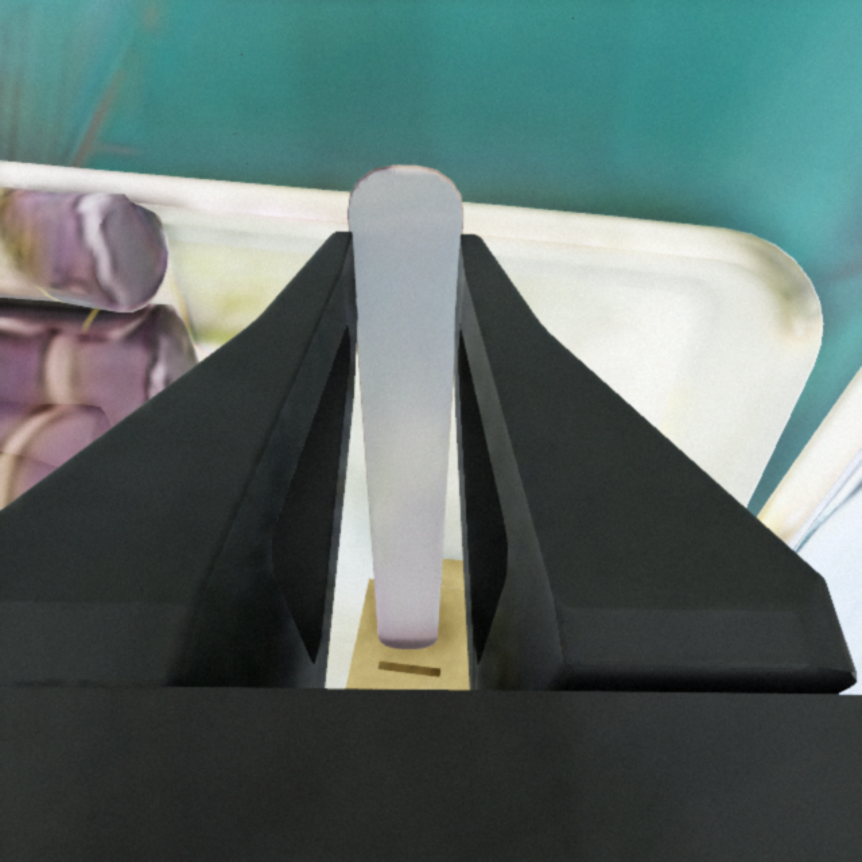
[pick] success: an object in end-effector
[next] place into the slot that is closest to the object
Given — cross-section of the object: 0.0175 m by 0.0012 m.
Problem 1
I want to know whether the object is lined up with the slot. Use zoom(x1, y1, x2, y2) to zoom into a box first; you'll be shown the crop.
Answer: zoom(310, 530, 490, 710)
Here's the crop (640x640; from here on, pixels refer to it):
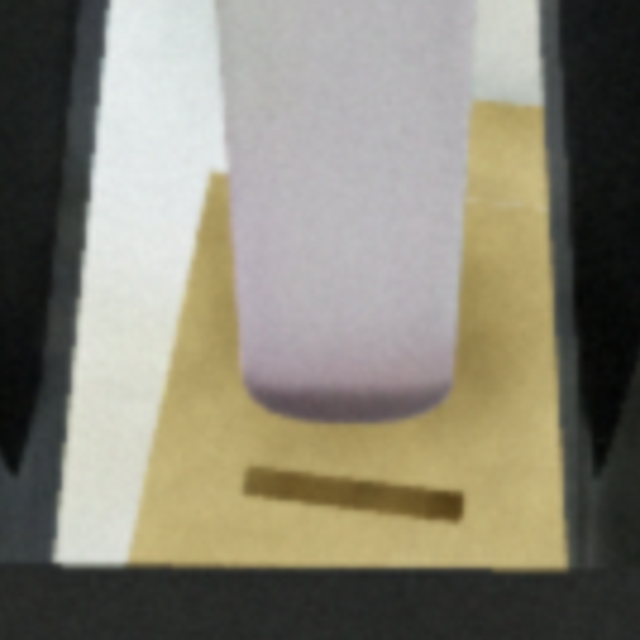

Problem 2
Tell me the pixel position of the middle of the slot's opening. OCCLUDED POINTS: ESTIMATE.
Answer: [353, 494]

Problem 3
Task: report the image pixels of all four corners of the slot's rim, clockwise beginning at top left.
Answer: [246, 465], [465, 493], [461, 523], [241, 495]

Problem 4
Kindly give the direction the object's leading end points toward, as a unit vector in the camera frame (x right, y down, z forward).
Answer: [-0.02, 0.69, 0.72]

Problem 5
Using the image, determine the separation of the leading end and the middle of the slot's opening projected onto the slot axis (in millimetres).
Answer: 1.9 mm

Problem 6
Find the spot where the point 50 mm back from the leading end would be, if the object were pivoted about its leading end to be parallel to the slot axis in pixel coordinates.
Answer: [282, 170]

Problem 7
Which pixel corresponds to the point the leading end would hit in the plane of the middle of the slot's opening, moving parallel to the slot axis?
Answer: [350, 425]

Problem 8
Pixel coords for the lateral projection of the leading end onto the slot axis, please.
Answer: [351, 487]

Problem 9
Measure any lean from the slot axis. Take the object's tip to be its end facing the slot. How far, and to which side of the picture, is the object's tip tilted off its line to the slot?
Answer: 7° to the left

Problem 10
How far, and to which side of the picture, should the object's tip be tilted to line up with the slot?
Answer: 7° to the right

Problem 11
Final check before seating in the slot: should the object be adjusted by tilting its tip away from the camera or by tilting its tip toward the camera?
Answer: It should be adjusted by tilting its tip 6° away from the camera.

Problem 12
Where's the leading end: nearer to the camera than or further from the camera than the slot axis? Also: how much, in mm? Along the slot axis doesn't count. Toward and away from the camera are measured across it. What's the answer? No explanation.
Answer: further, 5.6 mm

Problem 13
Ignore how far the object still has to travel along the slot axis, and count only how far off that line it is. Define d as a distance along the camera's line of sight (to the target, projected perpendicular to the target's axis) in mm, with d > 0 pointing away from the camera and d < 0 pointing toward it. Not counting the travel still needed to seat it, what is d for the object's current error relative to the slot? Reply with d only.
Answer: 5.6

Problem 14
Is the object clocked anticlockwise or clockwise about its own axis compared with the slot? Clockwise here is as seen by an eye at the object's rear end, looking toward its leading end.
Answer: anticlockwise

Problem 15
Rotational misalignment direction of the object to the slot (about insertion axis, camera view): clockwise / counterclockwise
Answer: counterclockwise
